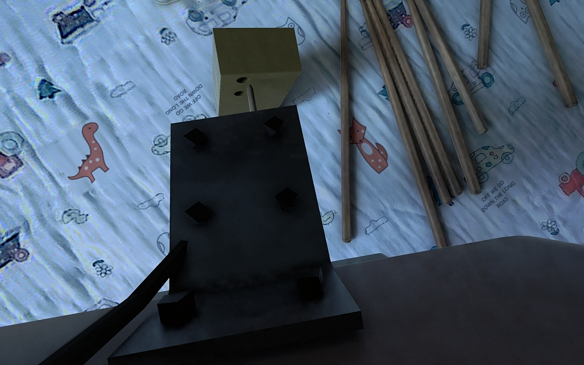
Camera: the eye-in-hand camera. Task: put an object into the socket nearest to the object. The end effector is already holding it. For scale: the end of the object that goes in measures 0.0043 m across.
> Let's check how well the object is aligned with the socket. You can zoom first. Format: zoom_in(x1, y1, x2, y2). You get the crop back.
zoom_in(200, 40, 300, 140)
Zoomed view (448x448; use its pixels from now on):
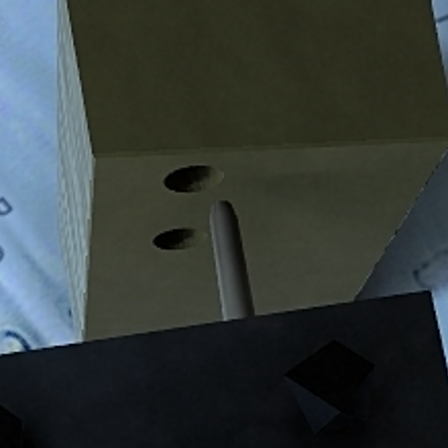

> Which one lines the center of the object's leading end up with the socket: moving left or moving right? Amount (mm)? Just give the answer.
left, 2.9 mm

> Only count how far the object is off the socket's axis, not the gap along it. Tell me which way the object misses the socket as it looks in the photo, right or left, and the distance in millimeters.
Right, 2.9 millimeters

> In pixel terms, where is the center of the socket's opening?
(193,179)

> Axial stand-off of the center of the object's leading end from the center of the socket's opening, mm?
3.3 mm

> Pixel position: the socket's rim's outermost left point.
(163,183)

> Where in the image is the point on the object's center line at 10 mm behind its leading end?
(233,277)

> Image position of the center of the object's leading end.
(221,206)

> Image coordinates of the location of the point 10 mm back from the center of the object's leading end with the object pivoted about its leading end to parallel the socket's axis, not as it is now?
(234,281)

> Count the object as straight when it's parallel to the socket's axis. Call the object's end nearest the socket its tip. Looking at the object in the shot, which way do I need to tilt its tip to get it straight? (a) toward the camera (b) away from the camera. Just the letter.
a

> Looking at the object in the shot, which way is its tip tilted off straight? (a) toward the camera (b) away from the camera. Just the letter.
b

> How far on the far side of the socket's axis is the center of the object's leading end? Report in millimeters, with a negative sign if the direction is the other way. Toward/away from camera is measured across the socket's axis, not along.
+1.7

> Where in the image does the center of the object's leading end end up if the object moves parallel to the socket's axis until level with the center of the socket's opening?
(217,181)

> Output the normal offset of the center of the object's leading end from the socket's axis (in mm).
3.4 mm
